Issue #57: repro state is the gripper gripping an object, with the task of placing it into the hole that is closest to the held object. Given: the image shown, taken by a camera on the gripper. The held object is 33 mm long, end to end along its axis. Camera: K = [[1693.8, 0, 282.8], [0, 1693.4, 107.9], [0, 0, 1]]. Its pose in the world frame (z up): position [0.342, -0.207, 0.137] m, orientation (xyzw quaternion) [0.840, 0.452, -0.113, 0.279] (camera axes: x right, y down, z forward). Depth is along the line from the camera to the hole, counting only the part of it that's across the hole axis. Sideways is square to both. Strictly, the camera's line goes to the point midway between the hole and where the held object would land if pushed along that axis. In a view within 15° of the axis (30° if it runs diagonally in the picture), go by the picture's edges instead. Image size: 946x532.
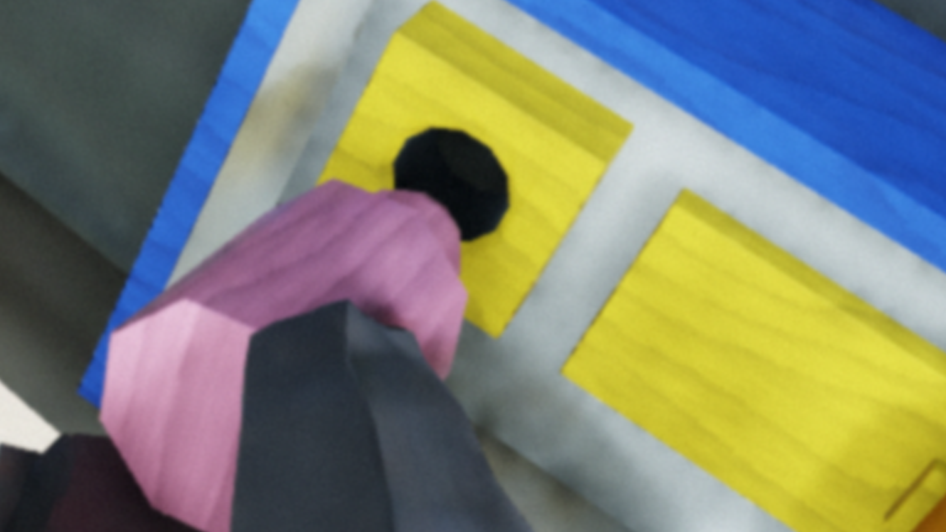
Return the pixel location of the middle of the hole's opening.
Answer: [446, 189]
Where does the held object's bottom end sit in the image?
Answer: [416, 235]
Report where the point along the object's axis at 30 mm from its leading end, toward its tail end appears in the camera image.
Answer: [234, 406]
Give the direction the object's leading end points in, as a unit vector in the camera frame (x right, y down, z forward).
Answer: [0.47, -0.32, 0.82]
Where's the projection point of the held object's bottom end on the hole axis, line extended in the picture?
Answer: [376, 268]
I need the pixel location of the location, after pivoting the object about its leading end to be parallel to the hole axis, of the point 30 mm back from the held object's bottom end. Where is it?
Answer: [246, 428]
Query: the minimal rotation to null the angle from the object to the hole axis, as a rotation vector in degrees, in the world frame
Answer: [0, 3, 0]
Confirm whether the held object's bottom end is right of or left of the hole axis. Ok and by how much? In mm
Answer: Right, 1 mm
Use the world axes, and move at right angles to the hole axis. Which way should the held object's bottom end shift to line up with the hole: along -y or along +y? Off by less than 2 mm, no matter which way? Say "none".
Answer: -y
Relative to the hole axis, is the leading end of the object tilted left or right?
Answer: Right
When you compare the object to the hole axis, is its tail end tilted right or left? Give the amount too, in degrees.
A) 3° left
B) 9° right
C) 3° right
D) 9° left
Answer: A
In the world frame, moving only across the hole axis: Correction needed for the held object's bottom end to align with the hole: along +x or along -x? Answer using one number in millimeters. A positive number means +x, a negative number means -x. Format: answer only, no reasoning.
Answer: 1
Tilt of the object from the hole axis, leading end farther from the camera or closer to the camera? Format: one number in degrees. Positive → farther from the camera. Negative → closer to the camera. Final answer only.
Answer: 1
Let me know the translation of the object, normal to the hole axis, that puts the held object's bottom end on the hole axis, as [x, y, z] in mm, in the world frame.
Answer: [0.9, -5.2, 0.0]
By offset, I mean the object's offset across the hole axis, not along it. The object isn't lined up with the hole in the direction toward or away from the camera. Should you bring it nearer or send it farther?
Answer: Farther
